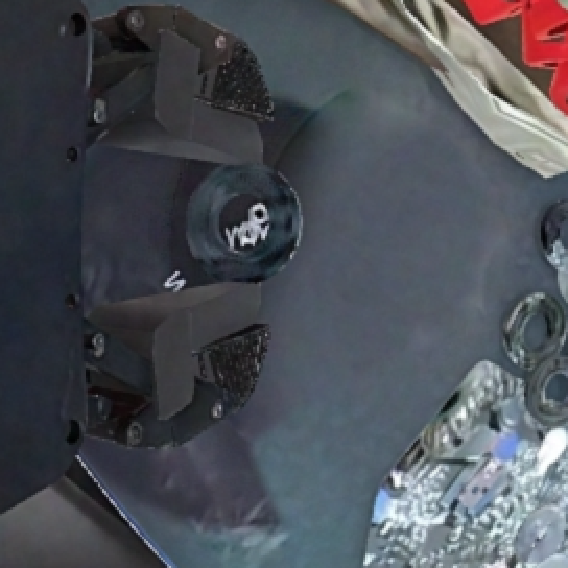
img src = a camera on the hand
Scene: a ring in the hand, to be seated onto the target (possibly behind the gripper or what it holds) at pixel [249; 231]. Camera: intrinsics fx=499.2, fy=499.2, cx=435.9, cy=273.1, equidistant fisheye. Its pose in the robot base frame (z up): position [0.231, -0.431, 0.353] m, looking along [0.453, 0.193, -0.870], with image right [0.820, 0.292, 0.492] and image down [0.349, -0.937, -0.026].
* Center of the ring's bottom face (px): (244, 223)
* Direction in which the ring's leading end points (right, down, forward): [-0.04, -0.08, 1.00]
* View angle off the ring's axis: 19°
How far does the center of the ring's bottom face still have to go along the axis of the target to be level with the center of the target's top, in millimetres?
Unclear when looking along the axis: roughly 9 to 32 mm. A look from the side would settle it.
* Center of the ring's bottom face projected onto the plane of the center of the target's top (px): (237, 230)
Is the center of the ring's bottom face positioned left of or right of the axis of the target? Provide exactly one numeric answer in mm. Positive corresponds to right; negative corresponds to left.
-5
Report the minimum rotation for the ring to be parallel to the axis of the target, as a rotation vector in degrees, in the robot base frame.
[-15, 23, 0]
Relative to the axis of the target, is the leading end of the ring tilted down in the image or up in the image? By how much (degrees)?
Up, 6°
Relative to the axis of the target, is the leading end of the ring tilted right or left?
Right
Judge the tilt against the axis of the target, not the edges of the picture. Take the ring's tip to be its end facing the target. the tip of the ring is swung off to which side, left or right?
right
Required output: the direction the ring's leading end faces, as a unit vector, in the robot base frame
[0.39, 0.25, -0.89]
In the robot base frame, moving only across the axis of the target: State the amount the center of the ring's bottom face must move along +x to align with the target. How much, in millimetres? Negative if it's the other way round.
5
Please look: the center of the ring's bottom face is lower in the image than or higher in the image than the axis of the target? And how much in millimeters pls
Higher, 1 mm
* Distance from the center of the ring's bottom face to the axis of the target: 5 mm
